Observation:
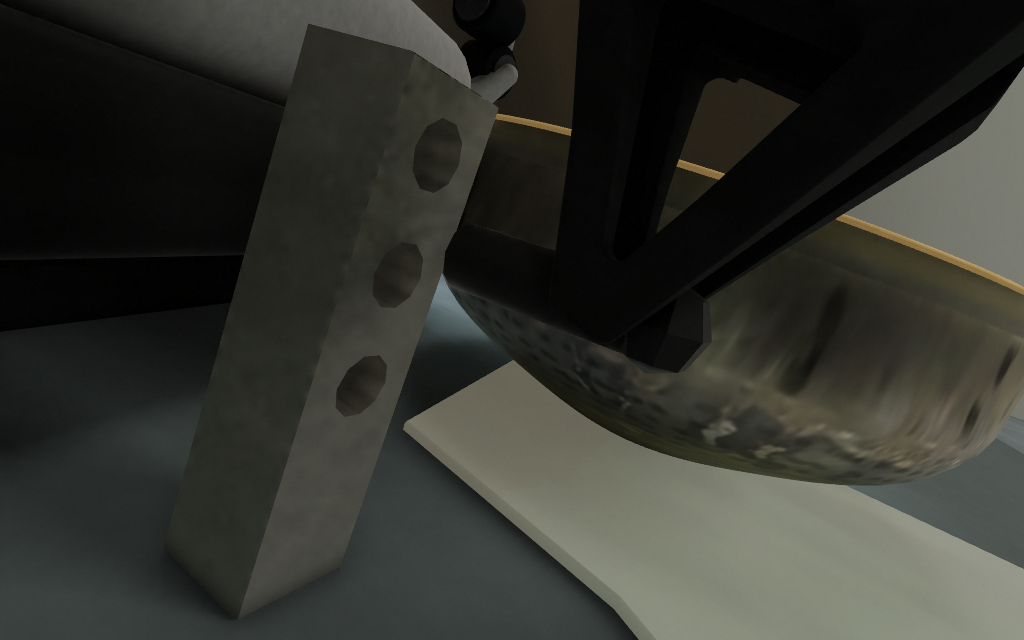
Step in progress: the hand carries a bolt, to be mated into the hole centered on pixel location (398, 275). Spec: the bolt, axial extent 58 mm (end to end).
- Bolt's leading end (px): (464, 255)
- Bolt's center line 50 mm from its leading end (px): (667, 328)
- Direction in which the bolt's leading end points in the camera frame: [-0.83, -0.33, 0.45]
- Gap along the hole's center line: 16 mm
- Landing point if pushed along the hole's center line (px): (415, 233)

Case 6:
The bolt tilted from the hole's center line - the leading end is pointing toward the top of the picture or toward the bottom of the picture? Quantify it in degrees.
Down, 4°

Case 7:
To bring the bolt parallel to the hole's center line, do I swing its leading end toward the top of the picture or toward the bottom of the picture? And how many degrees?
Up, 4°

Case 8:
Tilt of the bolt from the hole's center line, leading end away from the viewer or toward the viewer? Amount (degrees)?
Away, 1°

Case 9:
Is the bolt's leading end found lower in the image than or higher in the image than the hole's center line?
Higher

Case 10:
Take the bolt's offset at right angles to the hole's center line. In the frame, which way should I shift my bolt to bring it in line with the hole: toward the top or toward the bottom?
bottom
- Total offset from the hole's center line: 11 mm
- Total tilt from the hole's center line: 4°
